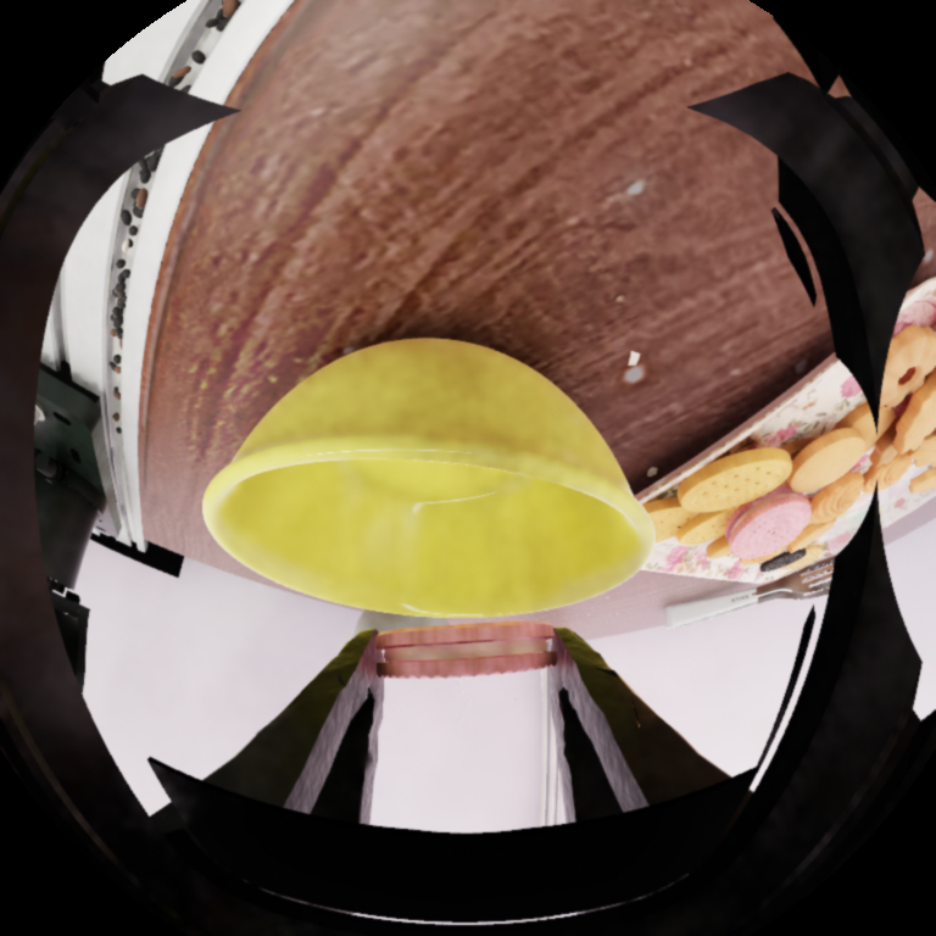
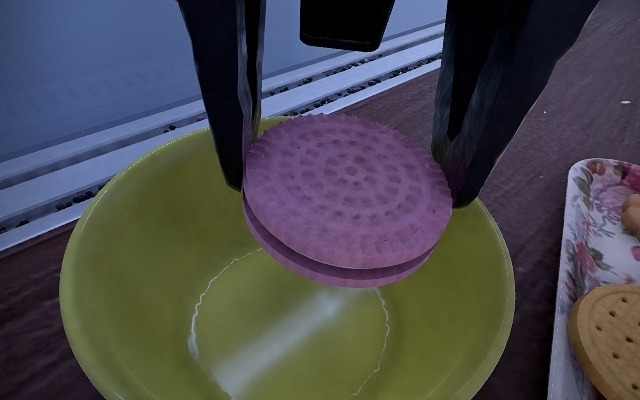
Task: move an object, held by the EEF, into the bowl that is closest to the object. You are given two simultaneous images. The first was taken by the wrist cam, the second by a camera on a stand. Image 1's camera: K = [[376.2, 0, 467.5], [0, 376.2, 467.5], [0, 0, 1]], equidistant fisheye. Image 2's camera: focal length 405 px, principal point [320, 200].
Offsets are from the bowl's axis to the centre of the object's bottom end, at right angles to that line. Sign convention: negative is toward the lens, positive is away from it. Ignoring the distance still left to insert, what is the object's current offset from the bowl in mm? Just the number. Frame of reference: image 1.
6

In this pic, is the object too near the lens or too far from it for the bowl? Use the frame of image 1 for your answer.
Too far

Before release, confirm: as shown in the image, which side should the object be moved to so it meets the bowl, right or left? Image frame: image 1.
Left

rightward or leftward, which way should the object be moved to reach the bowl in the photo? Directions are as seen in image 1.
leftward

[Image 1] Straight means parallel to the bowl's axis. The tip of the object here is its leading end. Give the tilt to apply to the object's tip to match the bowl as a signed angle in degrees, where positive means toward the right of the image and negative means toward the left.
+5°

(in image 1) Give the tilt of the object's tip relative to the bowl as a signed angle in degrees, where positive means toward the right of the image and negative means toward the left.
-5°

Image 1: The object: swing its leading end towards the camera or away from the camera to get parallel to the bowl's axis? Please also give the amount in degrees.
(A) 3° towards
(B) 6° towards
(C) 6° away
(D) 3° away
D

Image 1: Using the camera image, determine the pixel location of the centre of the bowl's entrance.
[424, 579]

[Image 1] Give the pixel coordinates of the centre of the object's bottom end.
[464, 633]

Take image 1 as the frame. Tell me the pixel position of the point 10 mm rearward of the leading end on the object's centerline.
[466, 669]

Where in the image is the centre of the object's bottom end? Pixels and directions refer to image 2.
[341, 206]

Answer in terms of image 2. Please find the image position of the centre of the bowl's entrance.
[297, 222]

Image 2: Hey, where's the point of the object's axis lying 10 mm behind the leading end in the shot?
[349, 175]

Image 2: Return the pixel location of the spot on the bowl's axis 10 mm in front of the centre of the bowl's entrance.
[298, 195]

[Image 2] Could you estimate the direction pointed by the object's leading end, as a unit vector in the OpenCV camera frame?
[-0.16, 0.70, 0.69]

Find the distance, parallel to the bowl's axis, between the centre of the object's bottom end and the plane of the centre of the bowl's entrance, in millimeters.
13 mm

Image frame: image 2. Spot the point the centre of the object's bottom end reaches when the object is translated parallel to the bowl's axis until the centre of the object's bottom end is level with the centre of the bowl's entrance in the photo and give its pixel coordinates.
[335, 243]

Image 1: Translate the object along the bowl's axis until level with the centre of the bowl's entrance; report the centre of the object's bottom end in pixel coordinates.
[465, 586]

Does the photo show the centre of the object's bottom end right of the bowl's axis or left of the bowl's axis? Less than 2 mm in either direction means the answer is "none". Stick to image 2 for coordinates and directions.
right
